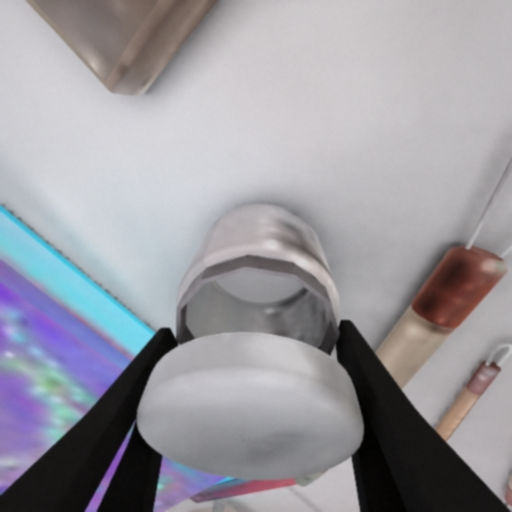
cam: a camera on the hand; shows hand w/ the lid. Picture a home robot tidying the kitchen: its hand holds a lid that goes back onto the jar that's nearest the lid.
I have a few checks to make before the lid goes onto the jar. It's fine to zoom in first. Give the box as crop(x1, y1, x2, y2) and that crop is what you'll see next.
crop(100, 180, 410, 490)
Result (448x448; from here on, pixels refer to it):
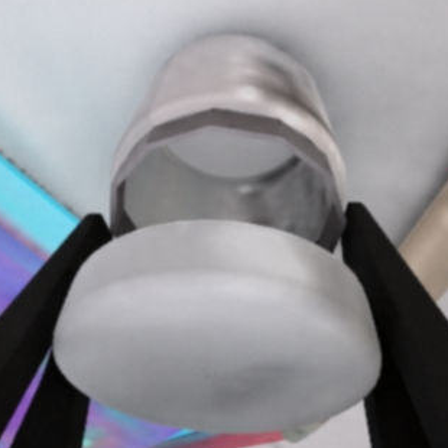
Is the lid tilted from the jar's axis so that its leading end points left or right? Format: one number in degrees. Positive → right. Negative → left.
-0.5
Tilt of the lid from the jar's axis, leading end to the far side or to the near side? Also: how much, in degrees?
Near side, 3.9 degrees
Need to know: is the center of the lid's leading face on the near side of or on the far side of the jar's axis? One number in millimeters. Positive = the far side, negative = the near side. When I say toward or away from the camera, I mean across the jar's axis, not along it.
10.8
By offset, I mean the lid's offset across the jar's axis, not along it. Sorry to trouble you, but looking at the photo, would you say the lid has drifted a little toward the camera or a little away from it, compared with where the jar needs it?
away
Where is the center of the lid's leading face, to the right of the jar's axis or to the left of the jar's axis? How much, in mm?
Left, 0.2 mm
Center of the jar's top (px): [225, 226]
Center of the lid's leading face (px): [218, 318]
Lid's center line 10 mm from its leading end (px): [214, 371]
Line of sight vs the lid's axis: 62.2 degrees
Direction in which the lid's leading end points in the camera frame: [0.04, -0.55, 0.83]
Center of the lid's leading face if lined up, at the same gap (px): [221, 284]
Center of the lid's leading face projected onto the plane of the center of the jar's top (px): [222, 258]
